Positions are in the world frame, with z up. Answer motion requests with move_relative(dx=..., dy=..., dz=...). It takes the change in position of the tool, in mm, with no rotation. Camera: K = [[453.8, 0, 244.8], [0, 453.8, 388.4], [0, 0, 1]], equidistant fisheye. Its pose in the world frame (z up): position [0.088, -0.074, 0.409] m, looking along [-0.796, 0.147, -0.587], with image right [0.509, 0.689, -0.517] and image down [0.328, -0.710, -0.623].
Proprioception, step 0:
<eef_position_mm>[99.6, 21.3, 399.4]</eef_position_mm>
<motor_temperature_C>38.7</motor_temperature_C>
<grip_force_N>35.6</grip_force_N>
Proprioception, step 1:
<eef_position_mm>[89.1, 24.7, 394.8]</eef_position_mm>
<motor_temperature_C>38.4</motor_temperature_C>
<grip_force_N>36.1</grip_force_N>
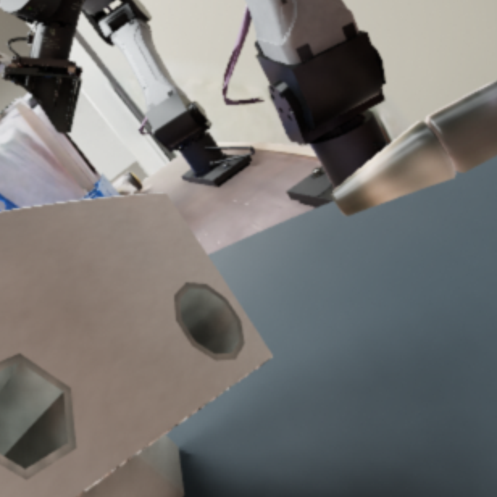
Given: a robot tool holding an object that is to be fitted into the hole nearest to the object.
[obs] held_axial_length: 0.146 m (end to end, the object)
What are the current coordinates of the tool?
[89.1, 24.7, 394.8]
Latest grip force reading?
36.1 N
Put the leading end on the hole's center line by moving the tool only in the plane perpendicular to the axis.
move_relative(dx=2.3, dy=-1.9, dz=-1.6)
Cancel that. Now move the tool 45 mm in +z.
move_relative(dx=0.0, dy=0.0, dz=45.0)
